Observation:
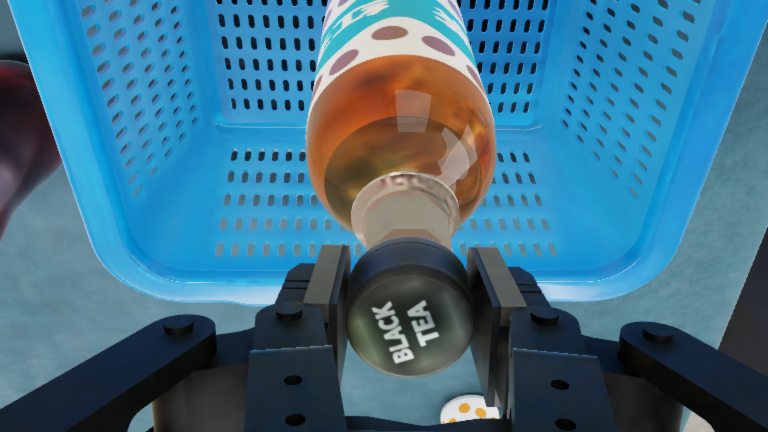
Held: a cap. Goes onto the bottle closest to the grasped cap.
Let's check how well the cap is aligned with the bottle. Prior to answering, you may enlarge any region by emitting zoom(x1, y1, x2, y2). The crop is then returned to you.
zoom(300, 100, 570, 370)
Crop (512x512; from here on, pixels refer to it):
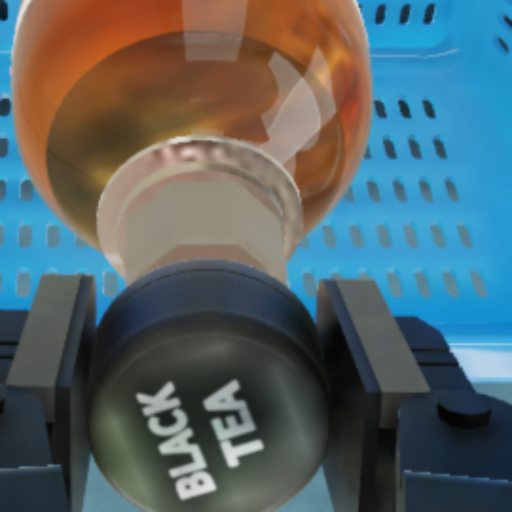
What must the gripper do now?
Tilt the cap's tail end 15 degrees away from the viewer, pivoting on its leading end. Shift the cap 5 mm away from the viewer. Then push it straight on.
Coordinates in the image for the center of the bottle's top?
(204, 299)
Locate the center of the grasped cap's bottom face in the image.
(206, 363)
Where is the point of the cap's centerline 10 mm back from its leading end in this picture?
(207, 403)
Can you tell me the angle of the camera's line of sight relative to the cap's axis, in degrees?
29
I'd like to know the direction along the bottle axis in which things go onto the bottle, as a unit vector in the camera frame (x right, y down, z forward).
[-0.01, -0.61, 0.79]
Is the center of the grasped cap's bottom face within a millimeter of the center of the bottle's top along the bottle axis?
no
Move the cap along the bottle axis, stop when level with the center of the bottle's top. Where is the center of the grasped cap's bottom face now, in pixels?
(200, 270)
